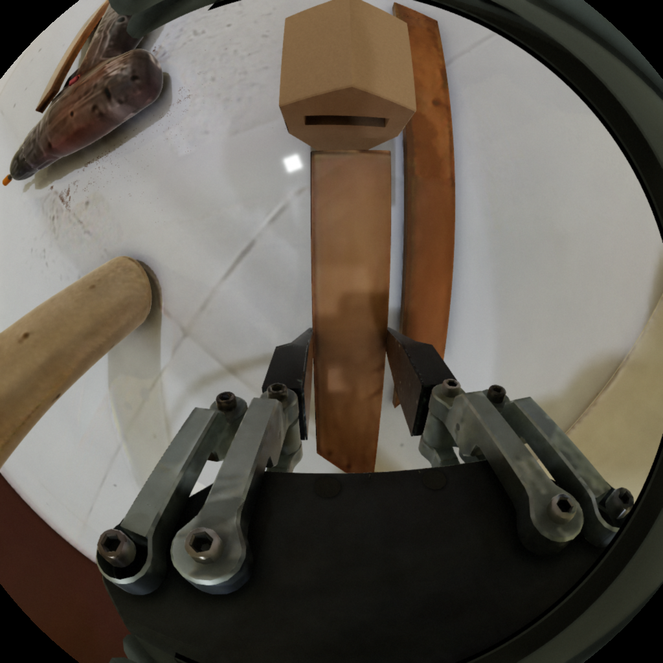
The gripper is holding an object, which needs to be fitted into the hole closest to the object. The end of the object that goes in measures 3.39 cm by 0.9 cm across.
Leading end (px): [350, 151]
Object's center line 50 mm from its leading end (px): [350, 262]
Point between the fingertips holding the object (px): [349, 333]
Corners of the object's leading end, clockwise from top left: [310, 148], [390, 150], [386, 155], [311, 154]
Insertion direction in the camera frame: [0.00, -0.96, -0.29]
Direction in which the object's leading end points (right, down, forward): [-0.01, -0.95, -0.32]
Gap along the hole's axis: 13 mm
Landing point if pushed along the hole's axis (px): [350, 126]
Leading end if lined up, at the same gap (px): [346, 146]
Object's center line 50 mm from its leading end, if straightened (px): [350, 262]
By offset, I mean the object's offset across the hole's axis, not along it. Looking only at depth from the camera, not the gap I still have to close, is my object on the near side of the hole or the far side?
It's on the far side.
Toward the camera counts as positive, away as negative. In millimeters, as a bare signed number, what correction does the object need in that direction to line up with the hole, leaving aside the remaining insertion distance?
6
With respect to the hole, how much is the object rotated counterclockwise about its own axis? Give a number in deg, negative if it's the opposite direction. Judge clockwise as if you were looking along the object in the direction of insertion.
0
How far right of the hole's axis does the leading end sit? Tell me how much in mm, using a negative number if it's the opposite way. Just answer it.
2
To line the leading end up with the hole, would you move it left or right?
Left
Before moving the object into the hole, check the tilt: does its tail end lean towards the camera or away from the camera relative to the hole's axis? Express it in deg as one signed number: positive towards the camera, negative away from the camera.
-1
